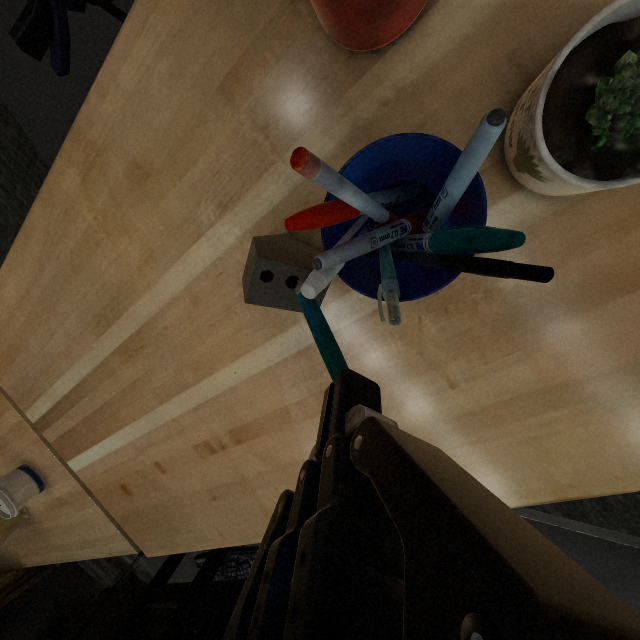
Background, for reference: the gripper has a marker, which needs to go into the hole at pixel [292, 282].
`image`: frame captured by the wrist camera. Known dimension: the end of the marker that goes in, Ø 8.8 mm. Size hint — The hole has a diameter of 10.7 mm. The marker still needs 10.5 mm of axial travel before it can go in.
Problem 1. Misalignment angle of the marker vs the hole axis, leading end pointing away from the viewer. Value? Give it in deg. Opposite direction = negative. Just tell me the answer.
-14.1

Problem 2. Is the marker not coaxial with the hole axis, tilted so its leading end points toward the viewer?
yes

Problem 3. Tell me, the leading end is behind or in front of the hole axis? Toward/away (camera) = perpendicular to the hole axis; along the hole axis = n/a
in front

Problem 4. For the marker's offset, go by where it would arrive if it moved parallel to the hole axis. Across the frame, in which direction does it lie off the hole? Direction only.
right

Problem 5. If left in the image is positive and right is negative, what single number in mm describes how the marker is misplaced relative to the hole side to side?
-4 mm
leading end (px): [297, 280]
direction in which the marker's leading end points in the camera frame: [-0.35, -0.74, 0.58]
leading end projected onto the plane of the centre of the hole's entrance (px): [294, 273]
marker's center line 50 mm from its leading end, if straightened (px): [318, 325]
